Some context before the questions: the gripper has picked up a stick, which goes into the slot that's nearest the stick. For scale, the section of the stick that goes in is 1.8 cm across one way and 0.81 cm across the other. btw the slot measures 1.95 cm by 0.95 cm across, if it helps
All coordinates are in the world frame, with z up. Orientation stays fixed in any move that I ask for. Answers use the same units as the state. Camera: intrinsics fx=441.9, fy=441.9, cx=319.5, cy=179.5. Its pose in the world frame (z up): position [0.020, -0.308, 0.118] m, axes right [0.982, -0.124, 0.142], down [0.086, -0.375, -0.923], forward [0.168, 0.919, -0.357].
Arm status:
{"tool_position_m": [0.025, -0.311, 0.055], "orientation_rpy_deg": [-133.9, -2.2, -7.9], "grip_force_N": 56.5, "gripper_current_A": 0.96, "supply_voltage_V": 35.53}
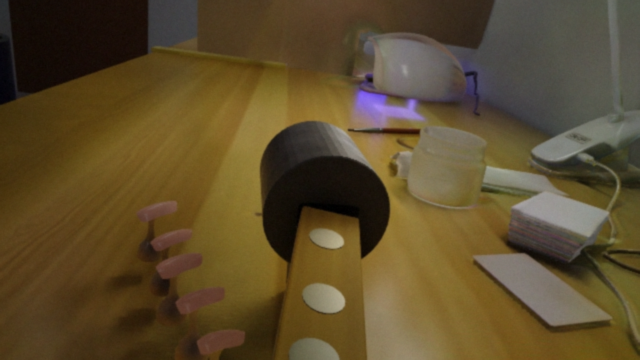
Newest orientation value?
[-133.9, -2.2, -7.9]
